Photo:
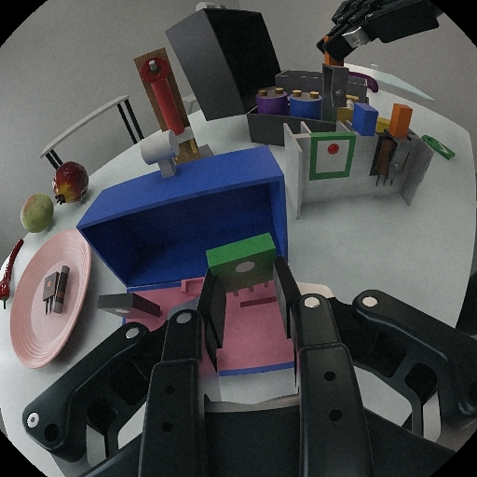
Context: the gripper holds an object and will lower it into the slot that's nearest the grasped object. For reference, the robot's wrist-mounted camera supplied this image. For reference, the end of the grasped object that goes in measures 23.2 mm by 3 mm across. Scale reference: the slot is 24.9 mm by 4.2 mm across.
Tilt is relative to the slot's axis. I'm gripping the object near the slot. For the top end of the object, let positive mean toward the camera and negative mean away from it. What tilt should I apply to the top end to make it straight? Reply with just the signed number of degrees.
-2
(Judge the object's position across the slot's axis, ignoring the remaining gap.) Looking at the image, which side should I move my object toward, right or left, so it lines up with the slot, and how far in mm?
Right, 2 mm
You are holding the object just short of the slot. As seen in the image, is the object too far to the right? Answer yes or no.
No
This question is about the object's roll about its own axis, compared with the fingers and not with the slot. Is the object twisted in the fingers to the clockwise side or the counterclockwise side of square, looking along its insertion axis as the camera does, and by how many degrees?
the counterclockwise side, 9 degrees
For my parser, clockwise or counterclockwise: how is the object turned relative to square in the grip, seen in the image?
counterclockwise
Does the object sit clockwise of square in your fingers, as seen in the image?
No
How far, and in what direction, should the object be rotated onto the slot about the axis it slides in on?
8 degrees clockwise
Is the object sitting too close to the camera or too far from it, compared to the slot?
Too far
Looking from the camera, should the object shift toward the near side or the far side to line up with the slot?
Near side
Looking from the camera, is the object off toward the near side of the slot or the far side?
Far side
